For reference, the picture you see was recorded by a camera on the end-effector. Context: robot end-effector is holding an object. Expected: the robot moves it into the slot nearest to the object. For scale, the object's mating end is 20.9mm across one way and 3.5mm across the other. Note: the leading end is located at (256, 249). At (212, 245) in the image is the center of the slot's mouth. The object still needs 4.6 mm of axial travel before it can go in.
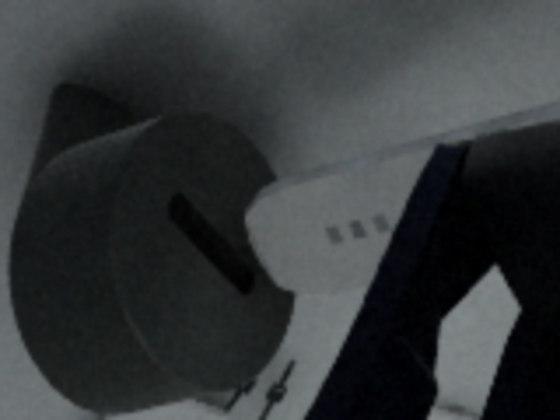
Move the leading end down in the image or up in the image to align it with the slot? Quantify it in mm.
2.5 mm up
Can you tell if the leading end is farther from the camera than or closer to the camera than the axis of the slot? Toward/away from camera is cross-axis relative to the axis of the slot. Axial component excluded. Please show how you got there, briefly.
Leading end at (256, 249), slot at (212, 245)
Gap along the axis ≈ 4.6 mm
Pushed straight in, it lands at (234, 255)
Its miss has a component of 19.5 px farther from the camera
Scale that way ≈ 4.1 px/mm
Offset = 19.5 / 4.1 = 4.8 mm
Answer: farther
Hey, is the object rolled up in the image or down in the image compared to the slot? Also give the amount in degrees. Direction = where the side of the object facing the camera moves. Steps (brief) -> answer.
Across its leading end, its midline runs from (240, 217) to (271, 281)
Matched to the slot, that would run from (235, 225) to (277, 272)
So it's rolled about 20° up in the image
Answer: 20 deg up
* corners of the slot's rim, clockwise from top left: (176, 187), (258, 275), (248, 301), (164, 213)
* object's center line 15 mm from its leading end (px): (330, 231)
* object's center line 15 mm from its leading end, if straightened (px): (330, 228)
